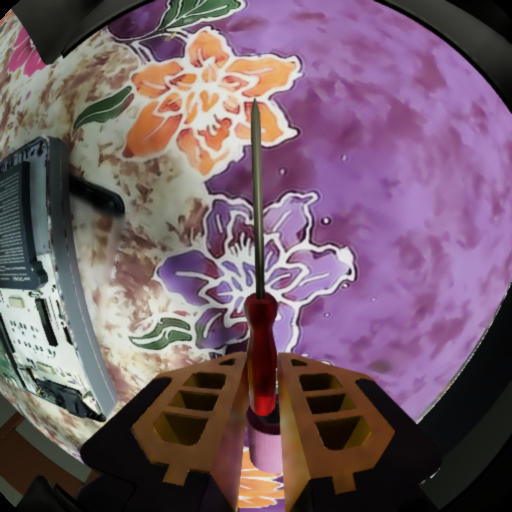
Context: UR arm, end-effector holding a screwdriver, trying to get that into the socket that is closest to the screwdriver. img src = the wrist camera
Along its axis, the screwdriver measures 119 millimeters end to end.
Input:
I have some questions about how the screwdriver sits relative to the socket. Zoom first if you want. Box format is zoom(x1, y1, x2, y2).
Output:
zoom(200, 330, 320, 450)
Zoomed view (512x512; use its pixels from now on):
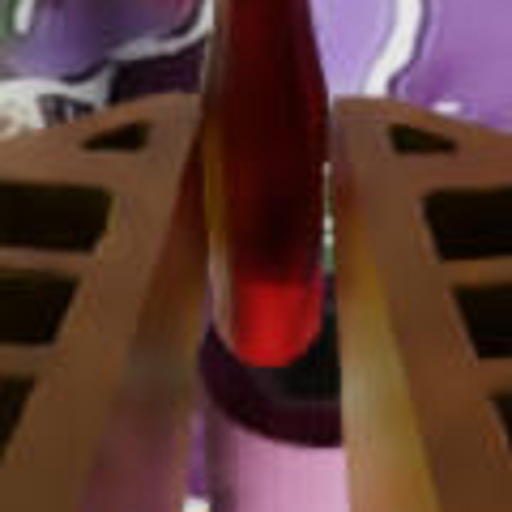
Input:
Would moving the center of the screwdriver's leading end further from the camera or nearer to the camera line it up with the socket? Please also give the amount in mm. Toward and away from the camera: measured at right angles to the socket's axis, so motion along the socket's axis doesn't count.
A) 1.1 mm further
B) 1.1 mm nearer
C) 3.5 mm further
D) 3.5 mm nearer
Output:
C
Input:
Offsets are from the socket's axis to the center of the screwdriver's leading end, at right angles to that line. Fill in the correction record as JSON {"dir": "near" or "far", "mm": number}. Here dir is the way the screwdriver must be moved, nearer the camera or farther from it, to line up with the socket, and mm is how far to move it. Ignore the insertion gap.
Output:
{"dir": "far", "mm": 3.5}
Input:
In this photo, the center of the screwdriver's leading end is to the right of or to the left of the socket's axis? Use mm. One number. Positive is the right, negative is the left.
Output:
-6.0
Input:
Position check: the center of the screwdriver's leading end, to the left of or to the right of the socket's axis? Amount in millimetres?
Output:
Left, 6.0 mm
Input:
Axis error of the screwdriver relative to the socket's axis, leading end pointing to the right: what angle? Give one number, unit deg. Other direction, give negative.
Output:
0
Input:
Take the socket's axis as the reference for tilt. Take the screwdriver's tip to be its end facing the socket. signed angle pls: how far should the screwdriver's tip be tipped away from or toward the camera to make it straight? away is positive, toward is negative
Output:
-5°
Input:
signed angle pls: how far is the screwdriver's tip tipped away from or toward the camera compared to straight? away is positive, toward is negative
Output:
+5°
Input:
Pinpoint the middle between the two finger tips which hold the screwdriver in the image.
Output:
(265, 134)
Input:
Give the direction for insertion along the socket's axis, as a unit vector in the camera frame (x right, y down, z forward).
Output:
[0.02, 0.98, 0.20]
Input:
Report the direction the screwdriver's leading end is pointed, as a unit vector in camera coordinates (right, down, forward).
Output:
[0.03, 0.96, 0.28]
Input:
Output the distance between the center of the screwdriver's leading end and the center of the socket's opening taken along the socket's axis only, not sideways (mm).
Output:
6.1 mm
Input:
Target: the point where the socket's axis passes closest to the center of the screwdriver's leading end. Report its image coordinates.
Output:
(325, 319)
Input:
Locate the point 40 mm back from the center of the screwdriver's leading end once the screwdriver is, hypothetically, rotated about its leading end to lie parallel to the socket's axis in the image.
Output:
(265, 32)
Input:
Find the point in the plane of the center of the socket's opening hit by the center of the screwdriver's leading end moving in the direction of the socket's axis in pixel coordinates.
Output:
(268, 376)
